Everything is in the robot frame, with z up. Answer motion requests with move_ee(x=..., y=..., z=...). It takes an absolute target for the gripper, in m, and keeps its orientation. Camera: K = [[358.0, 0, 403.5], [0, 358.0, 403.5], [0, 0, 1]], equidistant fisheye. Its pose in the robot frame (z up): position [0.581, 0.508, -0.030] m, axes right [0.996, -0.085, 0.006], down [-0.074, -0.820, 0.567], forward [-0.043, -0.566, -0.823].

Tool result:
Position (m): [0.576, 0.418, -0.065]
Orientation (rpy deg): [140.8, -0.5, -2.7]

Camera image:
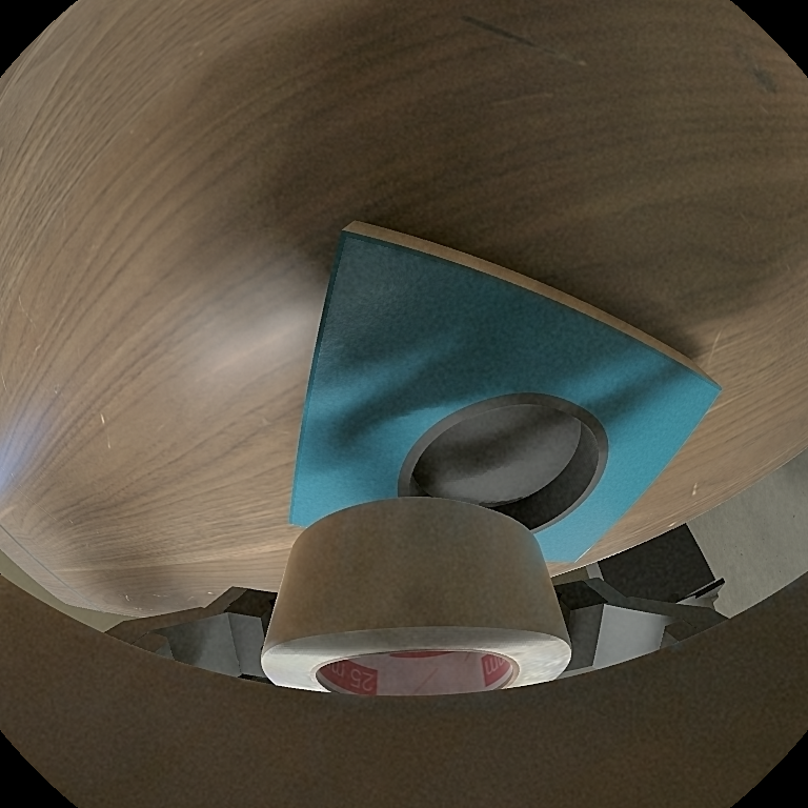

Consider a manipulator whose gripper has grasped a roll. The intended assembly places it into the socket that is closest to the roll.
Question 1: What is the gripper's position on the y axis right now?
0.418

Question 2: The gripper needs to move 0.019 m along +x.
move_ee(x=0.595, y=0.418, z=-0.065)
